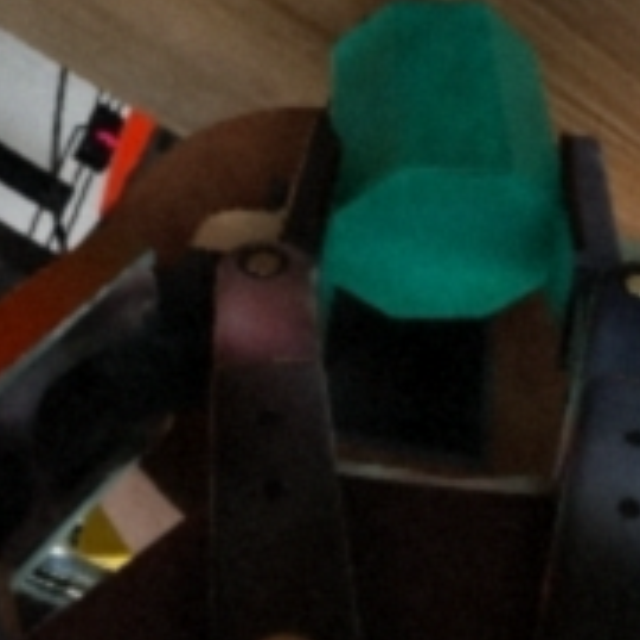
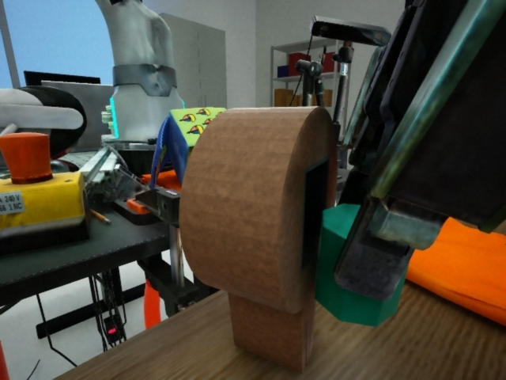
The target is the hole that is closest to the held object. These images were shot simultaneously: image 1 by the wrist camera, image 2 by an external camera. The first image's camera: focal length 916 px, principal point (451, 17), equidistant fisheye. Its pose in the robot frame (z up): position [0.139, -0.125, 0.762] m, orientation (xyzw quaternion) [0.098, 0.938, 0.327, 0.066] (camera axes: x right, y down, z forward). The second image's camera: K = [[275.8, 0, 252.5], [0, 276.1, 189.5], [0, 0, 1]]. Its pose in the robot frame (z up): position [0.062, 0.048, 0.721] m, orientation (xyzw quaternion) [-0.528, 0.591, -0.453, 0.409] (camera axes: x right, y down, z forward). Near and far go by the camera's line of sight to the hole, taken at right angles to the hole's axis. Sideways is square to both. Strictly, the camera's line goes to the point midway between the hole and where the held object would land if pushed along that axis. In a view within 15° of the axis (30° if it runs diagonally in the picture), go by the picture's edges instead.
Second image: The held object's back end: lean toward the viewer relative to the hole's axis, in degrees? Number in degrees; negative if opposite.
-15
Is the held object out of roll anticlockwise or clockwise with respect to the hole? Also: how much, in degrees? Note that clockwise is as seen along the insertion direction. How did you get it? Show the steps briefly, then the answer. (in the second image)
Across its leading end, its midline runs from (314, 288) to (322, 217)
Matched to the hole, that would run from (314, 291) to (322, 215)
So it's rolled about 7° anticlockwise
So: 7 degrees anticlockwise
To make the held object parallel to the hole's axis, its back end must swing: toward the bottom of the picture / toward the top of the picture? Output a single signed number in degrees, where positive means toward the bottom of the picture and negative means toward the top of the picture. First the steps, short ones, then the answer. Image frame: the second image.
Leading end at (318, 255)
10 mm back along its center line: (339, 257)
If it were straight, that would be at (339, 259)
The difference has a component of 1.6 px toward the top of the picture
At about 2.15 px/mm, that's 1.6 / 2.15 = 0.7 mm
Its back end leans asin(0.7 / 10) = 4° that way, so its leading end points toward the bottom of the picture
So: +4
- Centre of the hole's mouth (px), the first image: (373, 319)
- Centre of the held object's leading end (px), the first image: (431, 227)
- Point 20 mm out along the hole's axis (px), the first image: (411, 258)
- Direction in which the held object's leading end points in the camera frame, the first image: [-0.10, 0.79, 0.60]
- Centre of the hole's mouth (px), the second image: (316, 209)
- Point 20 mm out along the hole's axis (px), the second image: (359, 216)
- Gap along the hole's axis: 4.1 mm
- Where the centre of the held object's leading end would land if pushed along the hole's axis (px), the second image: (310, 253)
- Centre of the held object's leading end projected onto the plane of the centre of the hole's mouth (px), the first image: (423, 239)
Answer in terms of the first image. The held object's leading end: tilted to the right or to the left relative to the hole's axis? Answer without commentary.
Right
